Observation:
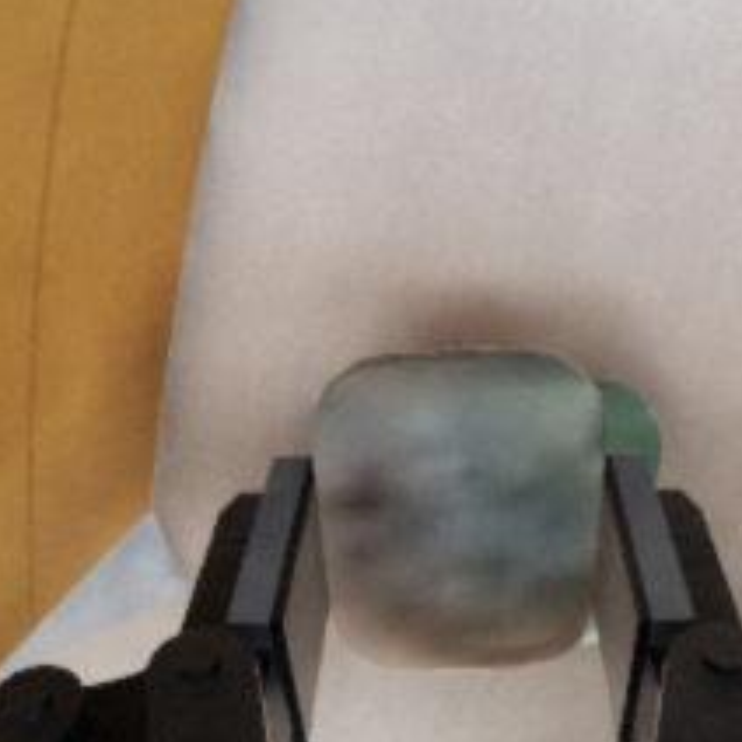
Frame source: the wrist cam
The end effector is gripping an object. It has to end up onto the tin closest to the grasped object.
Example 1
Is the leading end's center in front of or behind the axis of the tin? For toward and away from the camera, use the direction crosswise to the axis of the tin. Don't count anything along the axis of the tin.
In front
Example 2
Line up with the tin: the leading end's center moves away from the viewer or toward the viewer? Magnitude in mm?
18 mm away
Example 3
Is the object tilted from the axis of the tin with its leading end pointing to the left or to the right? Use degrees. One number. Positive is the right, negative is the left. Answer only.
1
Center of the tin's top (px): (543, 532)
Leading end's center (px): (458, 518)
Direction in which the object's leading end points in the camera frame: [-0.03, -0.61, 0.79]
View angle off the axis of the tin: 36 degrees
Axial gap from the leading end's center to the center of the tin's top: 21 mm
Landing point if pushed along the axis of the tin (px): (456, 446)
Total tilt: 1 degree
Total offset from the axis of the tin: 23 mm
